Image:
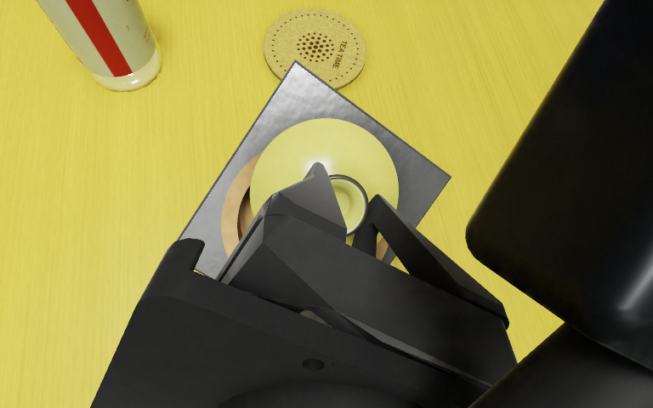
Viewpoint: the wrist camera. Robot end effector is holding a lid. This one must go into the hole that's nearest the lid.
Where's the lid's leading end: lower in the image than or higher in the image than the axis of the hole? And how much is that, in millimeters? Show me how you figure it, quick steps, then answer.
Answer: Leading end at (325, 194), hole at (309, 225)
Gap along the axis ≈ 12.6 mm
Pushed straight in, it lands at (322, 191)
Its miss has a component of 34.0 px toward the top of the picture
Scale that way ≈ 1.8 px/mm
Offset = 34.0 / 1.8 = 18.9 mm
Final answer: Higher, 18.9 mm
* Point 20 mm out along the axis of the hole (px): (314, 235)
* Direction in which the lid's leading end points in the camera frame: [-0.15, -0.19, 0.97]
